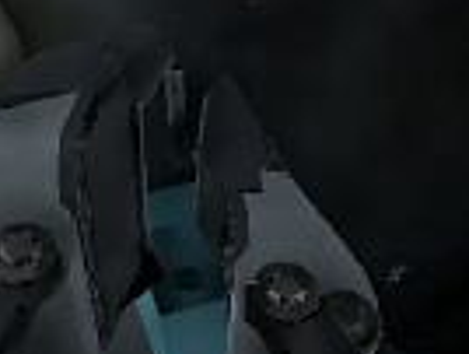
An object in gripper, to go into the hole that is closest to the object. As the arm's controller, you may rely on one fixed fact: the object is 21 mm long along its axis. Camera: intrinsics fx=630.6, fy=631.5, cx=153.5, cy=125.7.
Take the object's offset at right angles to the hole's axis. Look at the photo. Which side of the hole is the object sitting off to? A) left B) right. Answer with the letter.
B
